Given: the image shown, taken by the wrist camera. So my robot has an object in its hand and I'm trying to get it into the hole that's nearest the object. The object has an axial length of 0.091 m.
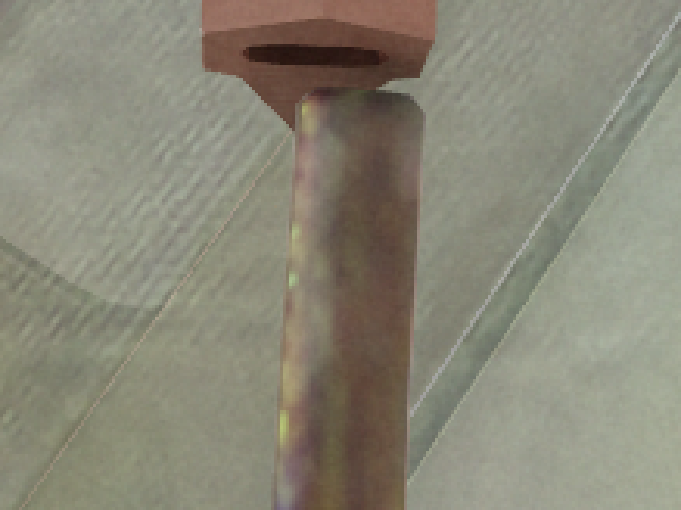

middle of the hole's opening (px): (314, 56)
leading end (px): (360, 92)
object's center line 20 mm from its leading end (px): (353, 290)
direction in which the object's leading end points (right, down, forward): [0.04, -0.98, 0.20]
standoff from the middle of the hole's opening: 3.4 mm
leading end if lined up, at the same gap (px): (314, 88)
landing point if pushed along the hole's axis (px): (360, 61)
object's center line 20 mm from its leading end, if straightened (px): (356, 289)
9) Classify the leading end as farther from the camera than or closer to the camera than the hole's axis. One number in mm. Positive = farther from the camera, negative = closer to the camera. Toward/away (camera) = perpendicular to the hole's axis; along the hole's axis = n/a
1.5
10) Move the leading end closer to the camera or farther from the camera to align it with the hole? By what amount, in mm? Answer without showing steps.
1.5 mm closer
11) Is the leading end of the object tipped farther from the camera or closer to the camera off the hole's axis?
closer
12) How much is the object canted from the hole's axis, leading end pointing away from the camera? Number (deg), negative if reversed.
-3
